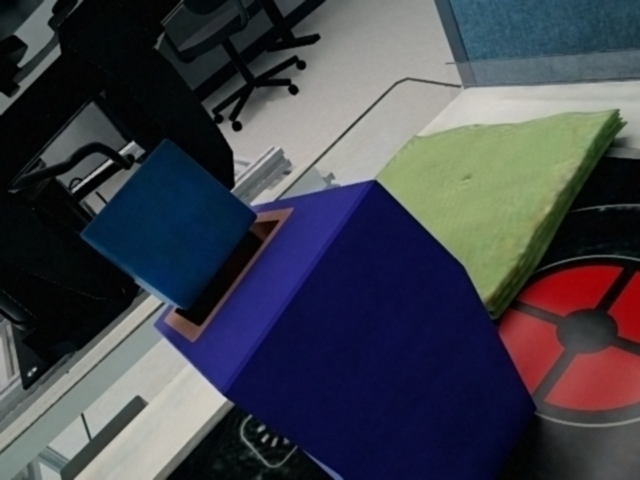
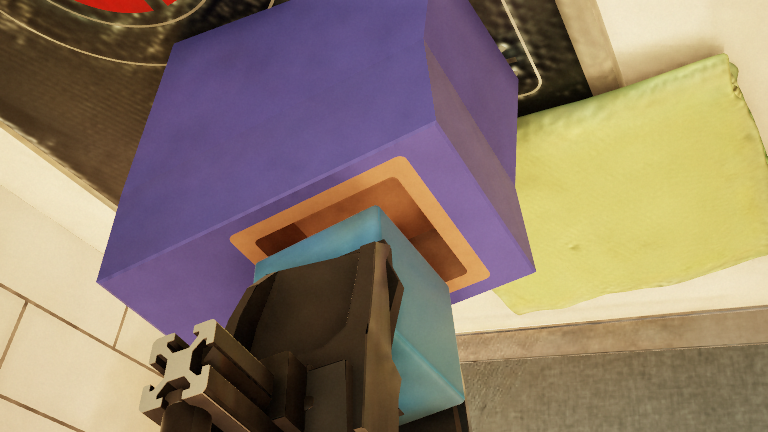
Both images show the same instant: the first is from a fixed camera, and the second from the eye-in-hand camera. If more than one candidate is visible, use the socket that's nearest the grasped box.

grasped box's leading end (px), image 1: x=209, y=261
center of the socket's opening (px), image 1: x=223, y=268
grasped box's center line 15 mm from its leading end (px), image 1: x=164, y=227
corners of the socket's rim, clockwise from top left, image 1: x=241, y=224, x=281, y=219, x=199, y=328, x=173, y=311
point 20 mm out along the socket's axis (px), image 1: x=165, y=223
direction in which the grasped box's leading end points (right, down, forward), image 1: [0.71, 0.62, 0.34]
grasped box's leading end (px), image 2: x=353, y=274
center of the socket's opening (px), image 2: x=363, y=257
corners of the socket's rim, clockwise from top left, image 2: x=252, y=240, x=394, y=175, x=469, y=272, x=338, y=325
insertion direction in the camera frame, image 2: [-0.05, -0.69, 0.72]
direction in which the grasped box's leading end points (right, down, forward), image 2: [-0.04, -0.69, 0.72]
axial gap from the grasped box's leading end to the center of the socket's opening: 0.48 cm
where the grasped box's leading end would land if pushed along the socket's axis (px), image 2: x=353, y=257
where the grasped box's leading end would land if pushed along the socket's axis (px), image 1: x=222, y=272
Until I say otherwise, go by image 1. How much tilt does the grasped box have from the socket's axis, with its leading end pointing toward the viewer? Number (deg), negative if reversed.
0
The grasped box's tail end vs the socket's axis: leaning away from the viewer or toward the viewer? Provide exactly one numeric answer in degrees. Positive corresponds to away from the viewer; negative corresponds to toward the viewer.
0
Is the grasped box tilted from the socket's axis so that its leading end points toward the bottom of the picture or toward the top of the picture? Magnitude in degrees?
0°
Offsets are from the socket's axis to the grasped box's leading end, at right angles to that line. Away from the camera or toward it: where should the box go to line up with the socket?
Away from it
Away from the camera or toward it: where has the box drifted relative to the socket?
Toward it
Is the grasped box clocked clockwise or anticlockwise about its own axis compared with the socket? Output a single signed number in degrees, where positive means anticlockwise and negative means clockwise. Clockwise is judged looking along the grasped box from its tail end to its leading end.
2
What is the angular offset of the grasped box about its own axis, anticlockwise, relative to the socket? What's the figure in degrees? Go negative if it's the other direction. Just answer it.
2
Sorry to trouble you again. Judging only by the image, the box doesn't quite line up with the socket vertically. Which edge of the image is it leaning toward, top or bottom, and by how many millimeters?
Bottom, 0.9 mm
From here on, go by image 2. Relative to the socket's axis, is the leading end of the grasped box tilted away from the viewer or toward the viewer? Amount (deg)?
0°
